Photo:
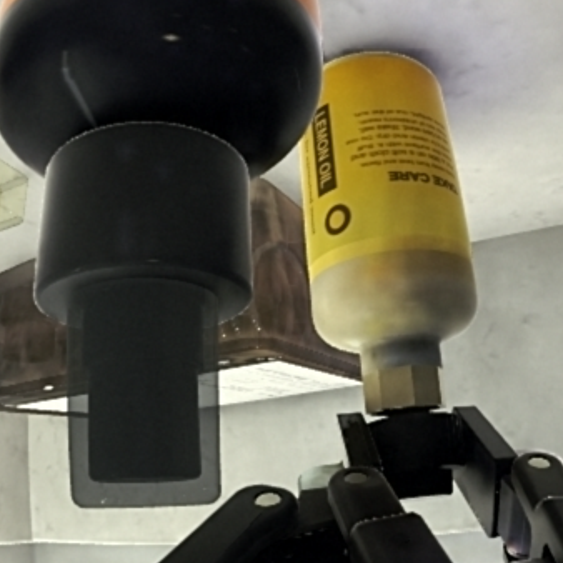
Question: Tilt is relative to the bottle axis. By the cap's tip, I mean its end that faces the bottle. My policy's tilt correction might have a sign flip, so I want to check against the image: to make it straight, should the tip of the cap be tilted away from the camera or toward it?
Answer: The tip should be tilted toward the camera.
